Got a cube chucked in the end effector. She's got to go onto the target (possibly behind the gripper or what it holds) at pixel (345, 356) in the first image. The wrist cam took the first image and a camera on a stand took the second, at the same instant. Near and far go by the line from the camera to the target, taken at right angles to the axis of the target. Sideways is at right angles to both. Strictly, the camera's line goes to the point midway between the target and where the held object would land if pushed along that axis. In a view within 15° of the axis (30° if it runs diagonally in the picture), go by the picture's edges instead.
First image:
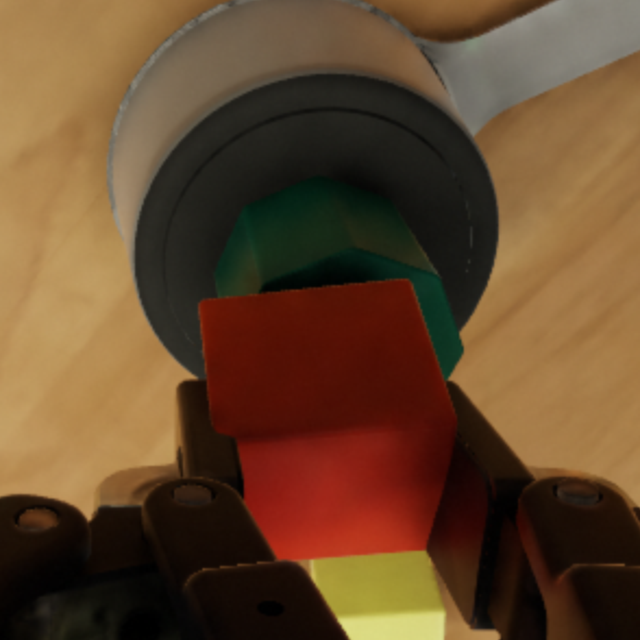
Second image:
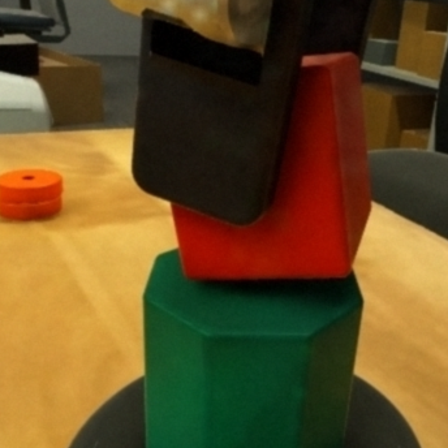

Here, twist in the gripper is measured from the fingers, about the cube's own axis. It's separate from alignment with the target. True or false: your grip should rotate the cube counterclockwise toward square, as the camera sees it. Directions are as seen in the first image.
False

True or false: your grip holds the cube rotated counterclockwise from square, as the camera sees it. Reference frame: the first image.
True

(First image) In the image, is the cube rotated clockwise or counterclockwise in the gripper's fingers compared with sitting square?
counterclockwise

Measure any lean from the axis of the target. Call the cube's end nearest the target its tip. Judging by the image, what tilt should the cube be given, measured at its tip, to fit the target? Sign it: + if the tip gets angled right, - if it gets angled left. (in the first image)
-4°

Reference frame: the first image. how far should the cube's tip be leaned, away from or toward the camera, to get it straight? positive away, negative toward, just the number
+12°

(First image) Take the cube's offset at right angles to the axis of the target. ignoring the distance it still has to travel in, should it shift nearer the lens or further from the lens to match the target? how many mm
further from the lens, 5 mm

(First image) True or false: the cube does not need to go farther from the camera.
False

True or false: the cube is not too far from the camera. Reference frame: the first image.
True

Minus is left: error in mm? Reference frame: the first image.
-6 mm
